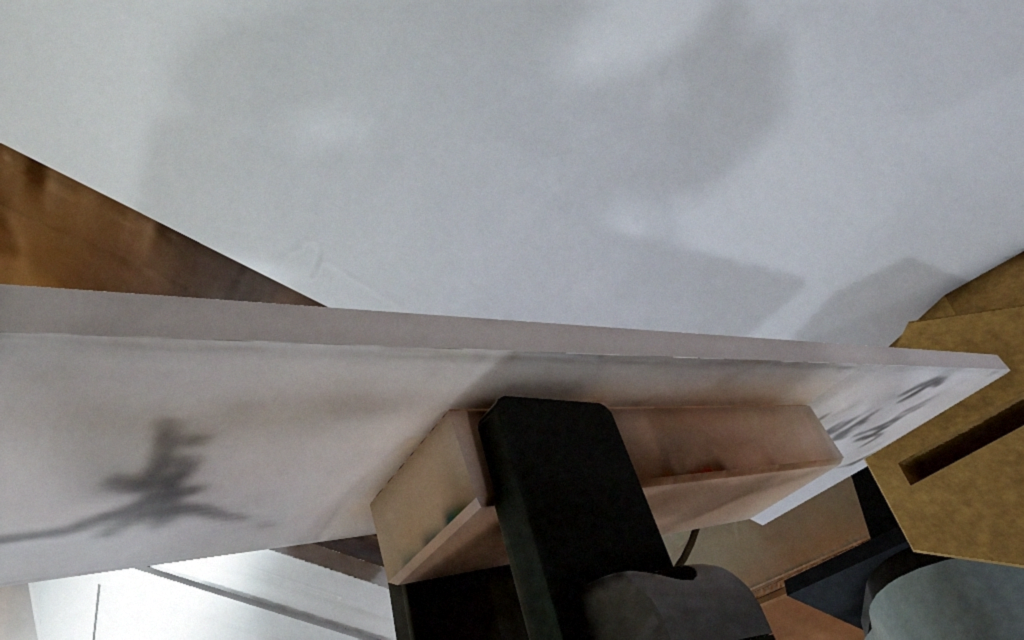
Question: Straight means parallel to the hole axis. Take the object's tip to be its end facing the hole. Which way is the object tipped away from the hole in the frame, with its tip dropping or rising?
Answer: rising
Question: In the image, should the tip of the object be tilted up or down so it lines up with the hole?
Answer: down
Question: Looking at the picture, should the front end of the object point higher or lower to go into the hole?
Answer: lower
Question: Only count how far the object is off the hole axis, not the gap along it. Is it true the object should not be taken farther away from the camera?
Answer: Yes
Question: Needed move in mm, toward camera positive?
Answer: 1.9 mm
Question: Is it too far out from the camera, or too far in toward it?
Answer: Too far out from the camera, 1.9 mm.
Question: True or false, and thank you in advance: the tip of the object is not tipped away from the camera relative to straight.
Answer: False
